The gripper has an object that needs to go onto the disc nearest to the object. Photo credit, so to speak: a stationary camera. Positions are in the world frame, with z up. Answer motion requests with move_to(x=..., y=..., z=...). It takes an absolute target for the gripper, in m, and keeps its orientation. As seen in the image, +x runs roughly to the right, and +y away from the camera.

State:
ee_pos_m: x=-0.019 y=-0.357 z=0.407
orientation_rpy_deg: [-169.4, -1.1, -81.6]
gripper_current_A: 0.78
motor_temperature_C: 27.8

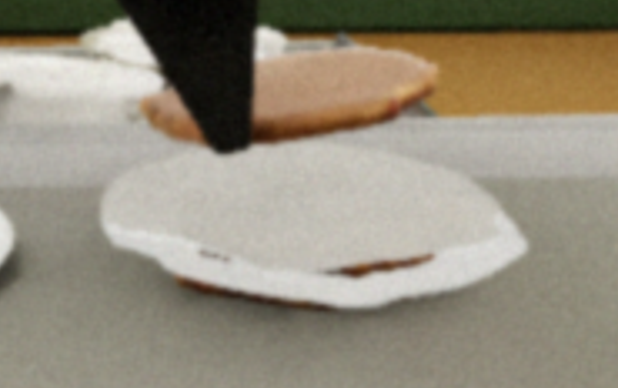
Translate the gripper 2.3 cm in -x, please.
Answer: move_to(x=-0.042, y=-0.357, z=0.407)
